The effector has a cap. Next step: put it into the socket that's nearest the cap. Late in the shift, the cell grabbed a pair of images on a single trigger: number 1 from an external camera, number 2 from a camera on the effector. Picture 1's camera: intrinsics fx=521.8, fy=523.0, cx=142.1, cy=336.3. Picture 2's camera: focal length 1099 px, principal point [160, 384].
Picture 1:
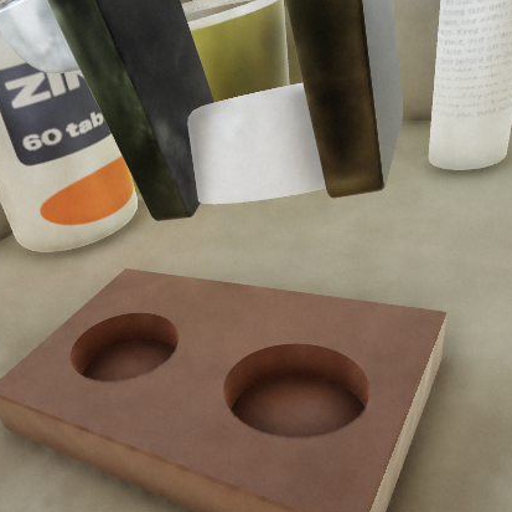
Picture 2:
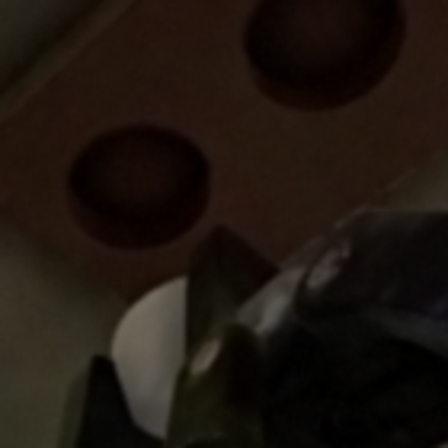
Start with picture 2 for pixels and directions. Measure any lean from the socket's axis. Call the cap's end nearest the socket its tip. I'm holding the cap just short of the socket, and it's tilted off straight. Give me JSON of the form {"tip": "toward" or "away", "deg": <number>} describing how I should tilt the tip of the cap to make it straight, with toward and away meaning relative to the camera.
{"tip": "away", "deg": 6}

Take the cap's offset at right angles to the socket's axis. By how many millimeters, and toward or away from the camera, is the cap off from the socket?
3.1 mm away from the camera.

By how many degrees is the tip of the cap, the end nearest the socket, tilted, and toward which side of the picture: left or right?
14° to the left

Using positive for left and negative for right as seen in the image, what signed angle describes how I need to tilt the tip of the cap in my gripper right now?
-14°

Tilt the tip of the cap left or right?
Right

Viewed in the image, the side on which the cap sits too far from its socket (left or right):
Right

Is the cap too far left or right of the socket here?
right

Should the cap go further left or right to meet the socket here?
left
